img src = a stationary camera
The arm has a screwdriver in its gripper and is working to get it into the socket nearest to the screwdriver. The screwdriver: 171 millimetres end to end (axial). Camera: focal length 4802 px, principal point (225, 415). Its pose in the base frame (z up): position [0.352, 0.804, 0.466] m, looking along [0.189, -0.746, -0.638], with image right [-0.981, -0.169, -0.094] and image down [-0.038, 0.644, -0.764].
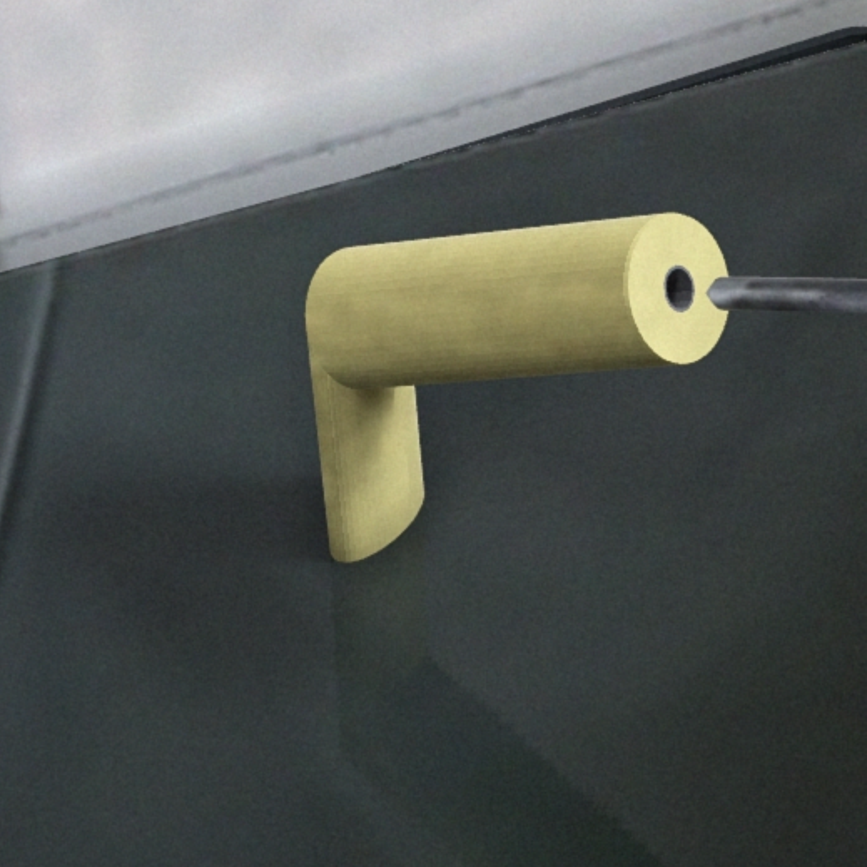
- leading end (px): (705, 293)
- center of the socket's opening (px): (679, 288)
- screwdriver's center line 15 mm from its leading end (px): (791, 293)
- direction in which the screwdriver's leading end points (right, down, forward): [-0.56, -0.02, 0.83]
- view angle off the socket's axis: 48°
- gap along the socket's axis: 10.6 mm
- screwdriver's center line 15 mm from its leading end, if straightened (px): (805, 284)
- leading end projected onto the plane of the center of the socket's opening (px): (636, 299)
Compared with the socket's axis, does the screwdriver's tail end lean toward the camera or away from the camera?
toward
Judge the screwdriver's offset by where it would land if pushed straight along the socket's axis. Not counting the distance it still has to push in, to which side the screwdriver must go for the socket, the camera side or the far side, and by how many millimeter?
To the far side, 7.4 mm.
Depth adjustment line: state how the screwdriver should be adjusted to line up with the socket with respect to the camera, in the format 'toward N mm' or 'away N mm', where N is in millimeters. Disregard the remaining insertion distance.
away 7.4 mm
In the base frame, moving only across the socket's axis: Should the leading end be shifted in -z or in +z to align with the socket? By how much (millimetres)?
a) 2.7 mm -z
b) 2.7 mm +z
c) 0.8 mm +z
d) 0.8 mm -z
a
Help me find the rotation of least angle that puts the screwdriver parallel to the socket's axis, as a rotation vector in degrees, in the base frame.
[3, -3, 8]
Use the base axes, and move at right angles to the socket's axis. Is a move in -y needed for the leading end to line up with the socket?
yes
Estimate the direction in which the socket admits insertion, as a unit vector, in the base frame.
[0.80, -0.41, -0.44]
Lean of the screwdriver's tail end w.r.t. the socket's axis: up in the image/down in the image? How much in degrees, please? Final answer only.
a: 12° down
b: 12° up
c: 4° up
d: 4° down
d
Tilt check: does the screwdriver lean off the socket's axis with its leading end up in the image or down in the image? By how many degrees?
4° up
